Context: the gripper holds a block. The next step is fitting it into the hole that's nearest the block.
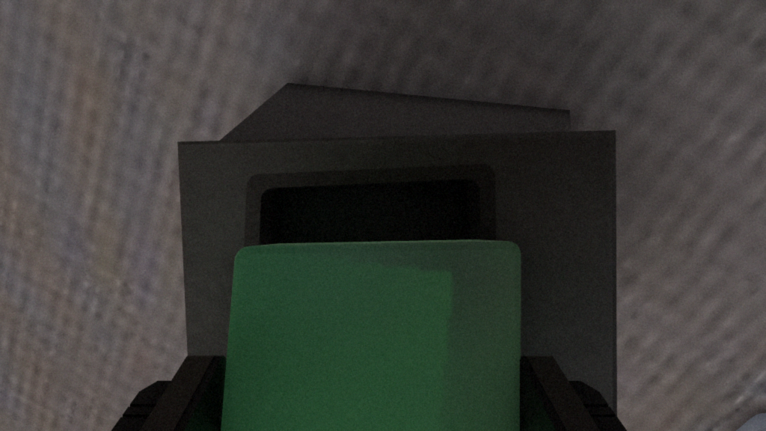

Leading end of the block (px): (368,345)
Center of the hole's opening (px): (366,288)
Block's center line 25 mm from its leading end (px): (369,363)
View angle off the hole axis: 10°
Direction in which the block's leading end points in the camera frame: [-0.02, 0.02, 1.00]

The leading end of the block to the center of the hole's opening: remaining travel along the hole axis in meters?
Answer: Unclear when looking along the axis: about 0.0000 to 0.0210 m. A look from the side would settle it.
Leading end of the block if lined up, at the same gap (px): (366,291)
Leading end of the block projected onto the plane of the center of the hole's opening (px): (368,342)
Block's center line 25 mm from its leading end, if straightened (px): (370,373)

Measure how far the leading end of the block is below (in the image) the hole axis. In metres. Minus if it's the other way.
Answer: 0.0137

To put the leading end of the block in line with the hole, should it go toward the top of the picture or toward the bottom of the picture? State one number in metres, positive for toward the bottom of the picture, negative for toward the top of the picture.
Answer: -0.0137

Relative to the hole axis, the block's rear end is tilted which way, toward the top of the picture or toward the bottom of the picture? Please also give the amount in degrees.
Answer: 5° up

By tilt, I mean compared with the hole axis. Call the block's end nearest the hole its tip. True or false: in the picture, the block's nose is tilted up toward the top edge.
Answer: False

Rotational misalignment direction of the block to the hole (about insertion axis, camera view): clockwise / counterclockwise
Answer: clockwise

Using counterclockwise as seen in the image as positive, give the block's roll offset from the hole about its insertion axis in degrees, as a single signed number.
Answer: -2

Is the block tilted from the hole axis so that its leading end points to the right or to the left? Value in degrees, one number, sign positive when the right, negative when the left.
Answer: 0

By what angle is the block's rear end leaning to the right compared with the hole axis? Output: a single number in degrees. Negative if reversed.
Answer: 0

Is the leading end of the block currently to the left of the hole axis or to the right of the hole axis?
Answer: Right
